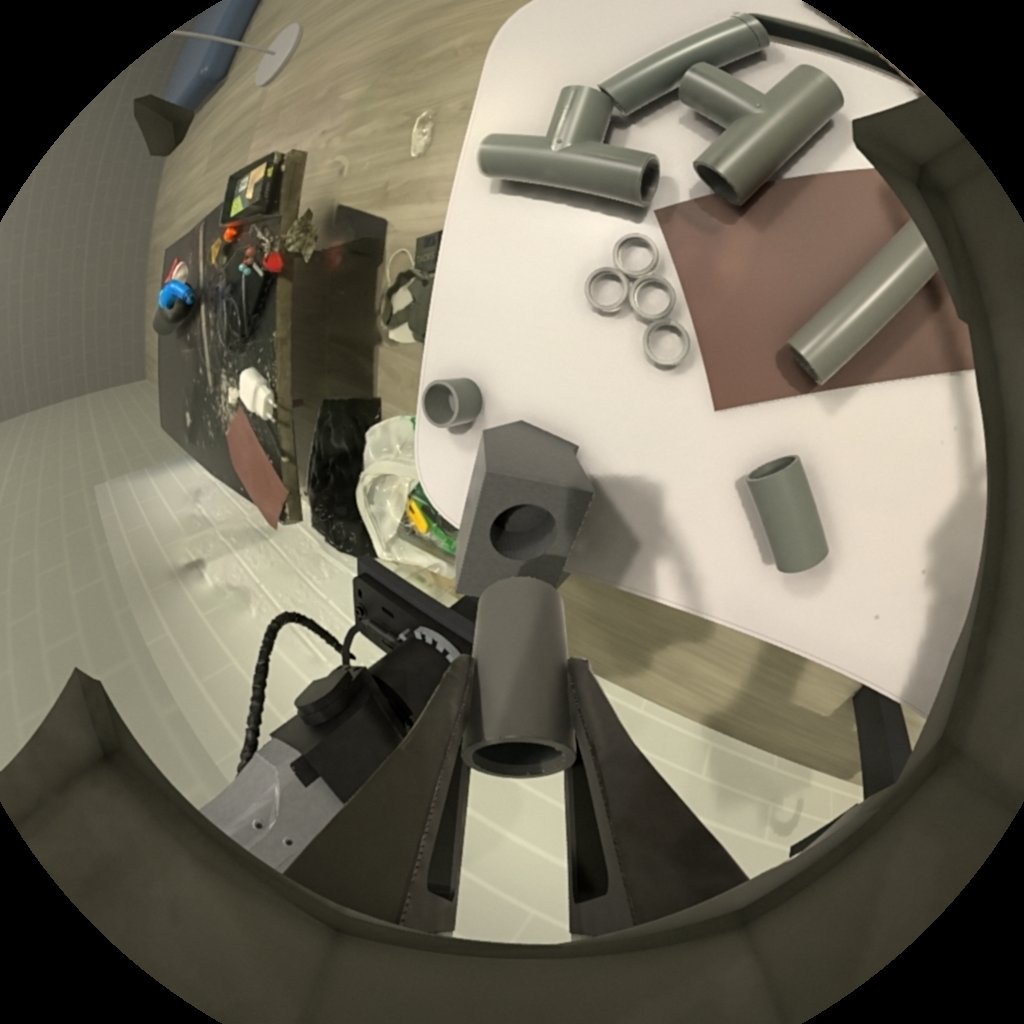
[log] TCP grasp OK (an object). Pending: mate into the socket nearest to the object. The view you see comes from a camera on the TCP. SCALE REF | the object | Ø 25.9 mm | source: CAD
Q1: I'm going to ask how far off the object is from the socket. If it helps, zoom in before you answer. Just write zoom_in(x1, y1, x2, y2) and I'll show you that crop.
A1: zoom_in(280, 380, 770, 870)
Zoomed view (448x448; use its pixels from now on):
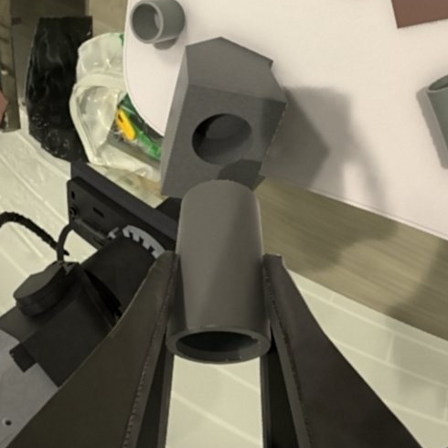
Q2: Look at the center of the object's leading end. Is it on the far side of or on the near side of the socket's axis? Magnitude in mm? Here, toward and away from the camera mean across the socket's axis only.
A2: 5.7 mm to the near side
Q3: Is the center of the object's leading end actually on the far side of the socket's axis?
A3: no
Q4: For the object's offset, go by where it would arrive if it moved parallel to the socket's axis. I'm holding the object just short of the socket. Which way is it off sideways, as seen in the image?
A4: Left.
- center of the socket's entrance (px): (222, 140)
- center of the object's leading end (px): (220, 207)
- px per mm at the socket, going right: 2.3
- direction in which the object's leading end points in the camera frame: [0.02, -0.54, 0.84]
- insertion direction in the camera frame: [-0.09, -0.53, 0.84]
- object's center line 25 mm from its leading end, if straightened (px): (229, 268)
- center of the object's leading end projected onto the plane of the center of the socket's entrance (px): (208, 132)
